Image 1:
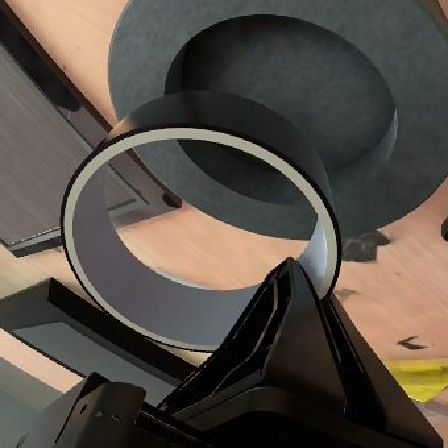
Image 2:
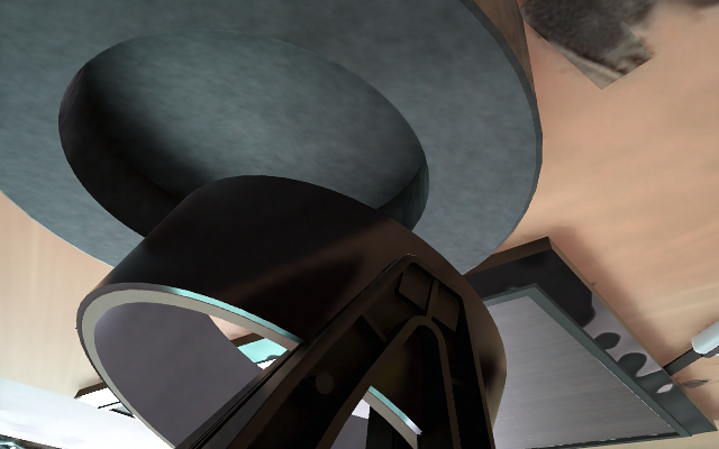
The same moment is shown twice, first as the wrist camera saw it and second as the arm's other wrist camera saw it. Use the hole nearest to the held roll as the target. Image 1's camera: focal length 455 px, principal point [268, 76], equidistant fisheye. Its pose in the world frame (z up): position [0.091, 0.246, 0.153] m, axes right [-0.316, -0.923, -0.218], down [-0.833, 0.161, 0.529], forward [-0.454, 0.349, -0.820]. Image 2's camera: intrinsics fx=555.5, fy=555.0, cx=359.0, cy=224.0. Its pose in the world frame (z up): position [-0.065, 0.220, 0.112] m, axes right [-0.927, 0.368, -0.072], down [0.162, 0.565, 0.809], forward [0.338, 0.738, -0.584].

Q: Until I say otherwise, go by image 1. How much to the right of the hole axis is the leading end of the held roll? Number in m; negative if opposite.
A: -0.0115

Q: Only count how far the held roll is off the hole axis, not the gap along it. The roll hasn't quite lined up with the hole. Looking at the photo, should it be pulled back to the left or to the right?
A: It should be pulled back to the right.

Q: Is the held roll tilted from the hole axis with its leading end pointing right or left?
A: left

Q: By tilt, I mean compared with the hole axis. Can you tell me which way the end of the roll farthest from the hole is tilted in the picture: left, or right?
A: Right

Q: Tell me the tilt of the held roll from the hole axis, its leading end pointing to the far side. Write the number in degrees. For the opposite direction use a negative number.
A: 21.3

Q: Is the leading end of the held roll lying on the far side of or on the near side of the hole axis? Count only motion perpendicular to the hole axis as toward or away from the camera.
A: far side

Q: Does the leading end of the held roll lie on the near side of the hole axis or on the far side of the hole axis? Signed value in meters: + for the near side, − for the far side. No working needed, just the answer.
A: -0.0235
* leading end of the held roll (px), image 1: [208, 207]
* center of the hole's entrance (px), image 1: [275, 124]
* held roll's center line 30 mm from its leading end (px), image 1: [195, 258]
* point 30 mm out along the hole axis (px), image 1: [255, 184]
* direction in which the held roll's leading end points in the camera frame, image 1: [0.02, -0.24, 0.97]
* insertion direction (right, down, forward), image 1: [0.22, -0.53, 0.82]
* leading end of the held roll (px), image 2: [323, 324]
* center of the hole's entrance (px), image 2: [249, 184]
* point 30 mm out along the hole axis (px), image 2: [222, 294]
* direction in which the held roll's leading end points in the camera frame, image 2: [0.40, -0.63, 0.67]
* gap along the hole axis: 0.0272 m
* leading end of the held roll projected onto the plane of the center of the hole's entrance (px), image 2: [334, 229]
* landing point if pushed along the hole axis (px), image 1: [230, 156]
